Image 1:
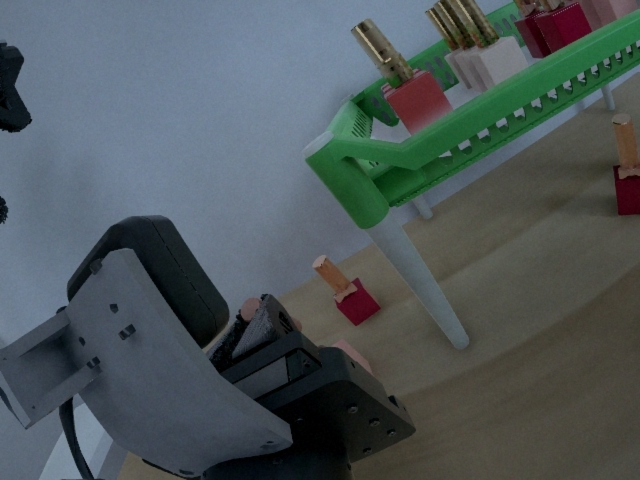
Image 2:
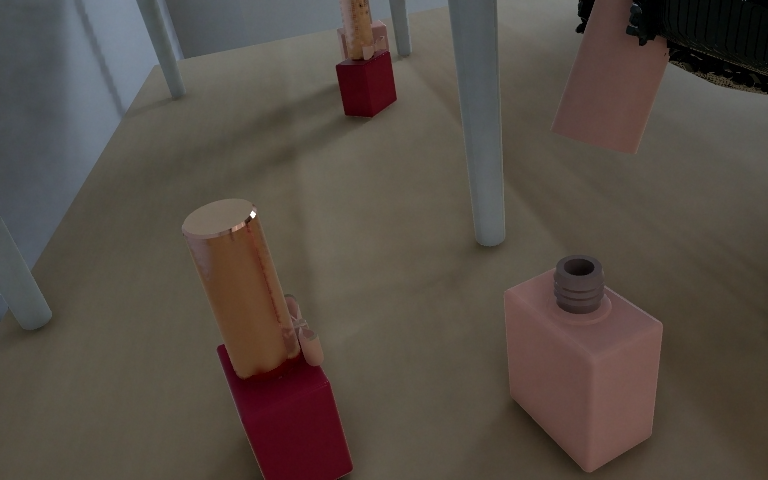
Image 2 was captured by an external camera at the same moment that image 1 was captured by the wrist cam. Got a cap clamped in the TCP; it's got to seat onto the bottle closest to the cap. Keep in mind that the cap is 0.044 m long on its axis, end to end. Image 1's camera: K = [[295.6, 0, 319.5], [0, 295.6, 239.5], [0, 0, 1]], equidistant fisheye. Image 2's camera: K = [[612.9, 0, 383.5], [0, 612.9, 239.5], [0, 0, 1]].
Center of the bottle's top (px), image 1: (319, 350)
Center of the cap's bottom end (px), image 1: (291, 329)
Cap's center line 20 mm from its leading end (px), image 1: (274, 321)
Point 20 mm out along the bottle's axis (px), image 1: (301, 335)
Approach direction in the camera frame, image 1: [0.62, 0.70, 0.35]
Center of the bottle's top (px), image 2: (578, 267)
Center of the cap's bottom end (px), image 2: (592, 141)
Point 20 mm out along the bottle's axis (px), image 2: (580, 189)
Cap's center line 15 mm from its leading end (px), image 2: (618, 66)
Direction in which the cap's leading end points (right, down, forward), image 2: [-0.23, 0.92, 0.30]
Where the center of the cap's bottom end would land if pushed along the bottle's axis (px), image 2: (589, 265)
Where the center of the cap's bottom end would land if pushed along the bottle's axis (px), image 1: (318, 352)

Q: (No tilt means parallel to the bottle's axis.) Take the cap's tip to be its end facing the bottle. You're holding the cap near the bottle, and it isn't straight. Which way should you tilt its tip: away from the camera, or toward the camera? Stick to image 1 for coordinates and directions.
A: toward

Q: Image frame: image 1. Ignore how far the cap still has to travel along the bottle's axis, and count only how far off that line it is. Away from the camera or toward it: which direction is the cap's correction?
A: Away from the camera.

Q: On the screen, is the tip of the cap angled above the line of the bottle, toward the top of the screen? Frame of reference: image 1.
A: Yes

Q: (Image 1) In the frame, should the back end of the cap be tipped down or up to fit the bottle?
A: up

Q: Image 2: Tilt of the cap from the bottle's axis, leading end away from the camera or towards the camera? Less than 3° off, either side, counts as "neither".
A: Towards
